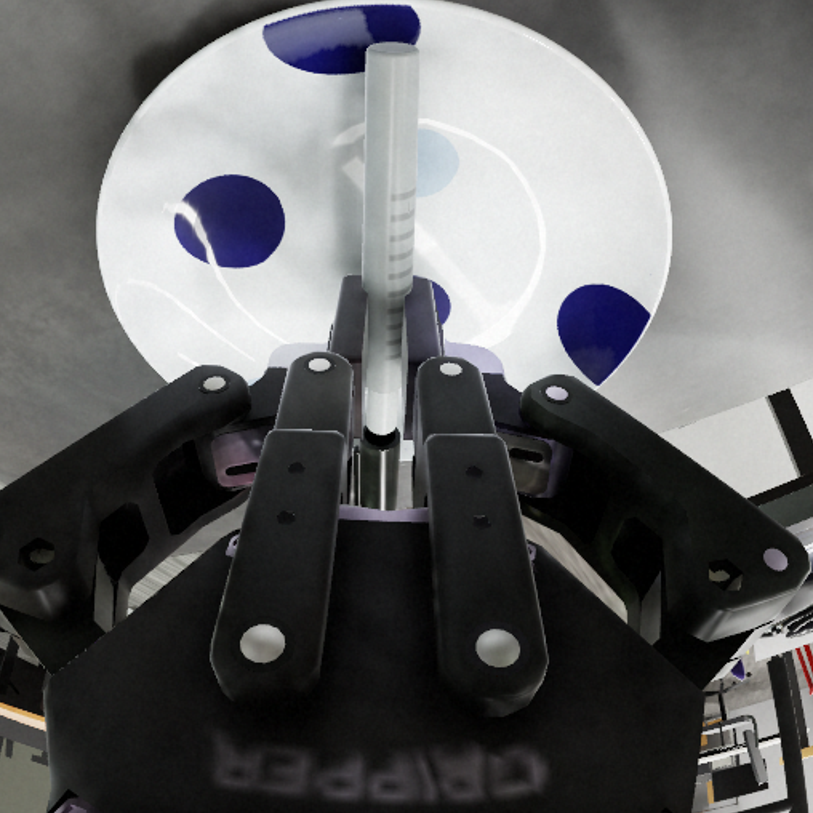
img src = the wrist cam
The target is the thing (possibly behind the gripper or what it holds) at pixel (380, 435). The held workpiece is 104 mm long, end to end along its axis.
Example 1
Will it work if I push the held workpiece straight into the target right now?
Not yet. Tilt the held workpiece's tail end 5 degrees away from the viewer, pivoting on its leading end. Then slide it straight in.
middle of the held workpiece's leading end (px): (381, 423)
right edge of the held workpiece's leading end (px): (396, 423)
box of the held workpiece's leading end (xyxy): [366, 411, 396, 434]
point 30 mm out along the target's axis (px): (383, 353)
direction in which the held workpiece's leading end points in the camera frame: [0.02, 0.73, 0.68]
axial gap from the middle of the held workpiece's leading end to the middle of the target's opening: 5.0 mm
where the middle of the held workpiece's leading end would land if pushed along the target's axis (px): (380, 435)
